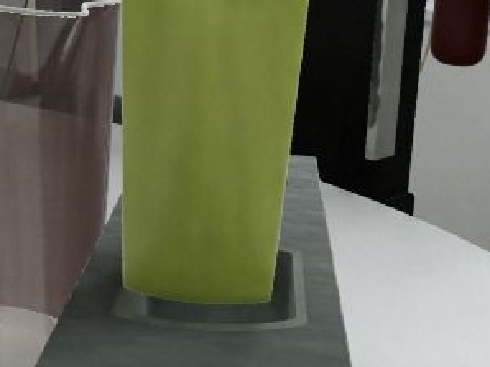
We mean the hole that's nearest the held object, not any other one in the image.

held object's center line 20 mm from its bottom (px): x=209, y=152
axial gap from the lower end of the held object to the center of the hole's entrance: 0.12 cm

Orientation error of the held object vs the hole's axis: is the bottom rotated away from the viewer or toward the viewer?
toward

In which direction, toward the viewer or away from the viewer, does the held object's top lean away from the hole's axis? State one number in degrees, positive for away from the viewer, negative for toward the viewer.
3
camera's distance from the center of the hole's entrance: 18.7 cm
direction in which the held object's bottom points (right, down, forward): [-0.14, 0.93, 0.35]

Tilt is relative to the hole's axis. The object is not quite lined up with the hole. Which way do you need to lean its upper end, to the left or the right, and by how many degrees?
To the left, 2°
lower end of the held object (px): x=201, y=276

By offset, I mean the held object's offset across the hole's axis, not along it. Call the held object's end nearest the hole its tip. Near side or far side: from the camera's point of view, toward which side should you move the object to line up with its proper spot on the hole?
Far side

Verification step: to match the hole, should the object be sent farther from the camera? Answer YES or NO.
YES
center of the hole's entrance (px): x=215, y=278
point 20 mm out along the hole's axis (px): x=218, y=158
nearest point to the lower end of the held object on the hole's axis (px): x=215, y=271
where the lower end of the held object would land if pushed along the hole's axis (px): x=201, y=283
